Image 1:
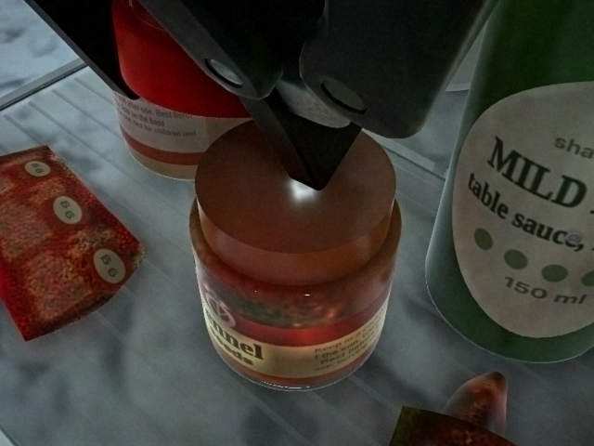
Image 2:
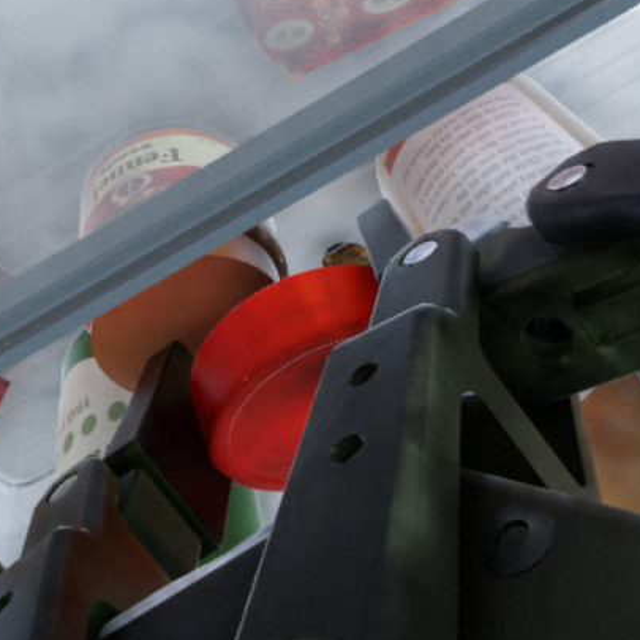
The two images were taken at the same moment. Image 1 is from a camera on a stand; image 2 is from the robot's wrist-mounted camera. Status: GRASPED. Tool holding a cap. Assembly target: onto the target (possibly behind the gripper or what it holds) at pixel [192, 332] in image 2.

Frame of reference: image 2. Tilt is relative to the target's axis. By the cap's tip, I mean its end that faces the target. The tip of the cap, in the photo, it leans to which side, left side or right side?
left

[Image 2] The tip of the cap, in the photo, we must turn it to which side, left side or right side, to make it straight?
right

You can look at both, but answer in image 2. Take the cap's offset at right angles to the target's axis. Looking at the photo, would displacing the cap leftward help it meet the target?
Yes

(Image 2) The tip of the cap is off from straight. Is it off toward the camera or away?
toward

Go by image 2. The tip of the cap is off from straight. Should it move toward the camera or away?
away

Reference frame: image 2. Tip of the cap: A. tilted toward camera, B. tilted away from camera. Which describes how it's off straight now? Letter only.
A

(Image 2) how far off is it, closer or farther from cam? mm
closer, 2.2 mm
